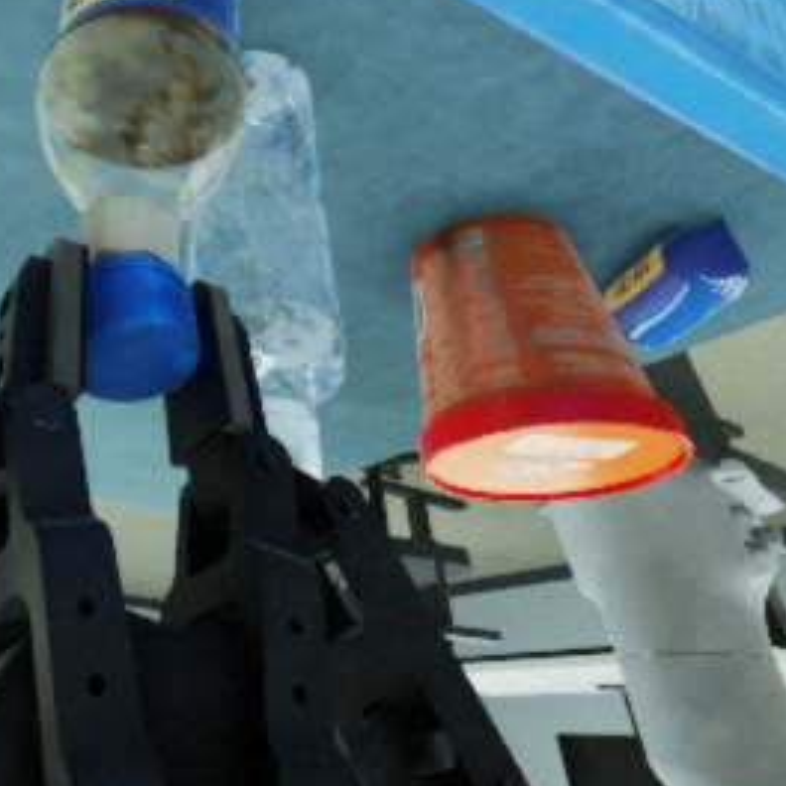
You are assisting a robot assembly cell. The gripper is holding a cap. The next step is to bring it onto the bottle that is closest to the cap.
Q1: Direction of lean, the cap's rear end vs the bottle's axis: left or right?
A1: Right
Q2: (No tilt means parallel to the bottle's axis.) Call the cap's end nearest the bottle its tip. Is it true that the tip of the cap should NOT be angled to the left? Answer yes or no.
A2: yes
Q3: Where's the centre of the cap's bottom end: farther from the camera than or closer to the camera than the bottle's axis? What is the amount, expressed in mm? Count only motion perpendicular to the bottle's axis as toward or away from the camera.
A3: Farther, 2.1 mm
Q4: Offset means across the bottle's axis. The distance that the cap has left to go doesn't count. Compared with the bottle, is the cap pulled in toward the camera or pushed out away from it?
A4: Pushed out
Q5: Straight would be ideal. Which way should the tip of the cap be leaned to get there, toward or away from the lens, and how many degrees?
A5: Toward the lens, 12°
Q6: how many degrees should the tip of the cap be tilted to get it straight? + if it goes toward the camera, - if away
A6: +12°
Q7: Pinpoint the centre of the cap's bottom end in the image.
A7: (125, 301)
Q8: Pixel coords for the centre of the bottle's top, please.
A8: (126, 277)
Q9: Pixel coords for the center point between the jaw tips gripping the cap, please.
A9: (126, 306)
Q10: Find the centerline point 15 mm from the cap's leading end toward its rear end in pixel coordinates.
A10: (131, 354)
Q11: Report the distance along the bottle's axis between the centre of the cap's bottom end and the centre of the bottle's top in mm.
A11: 5.3 mm
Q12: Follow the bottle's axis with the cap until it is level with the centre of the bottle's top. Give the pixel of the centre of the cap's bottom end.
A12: (127, 282)
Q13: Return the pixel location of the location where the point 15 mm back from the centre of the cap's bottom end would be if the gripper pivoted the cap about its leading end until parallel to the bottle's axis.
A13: (120, 361)
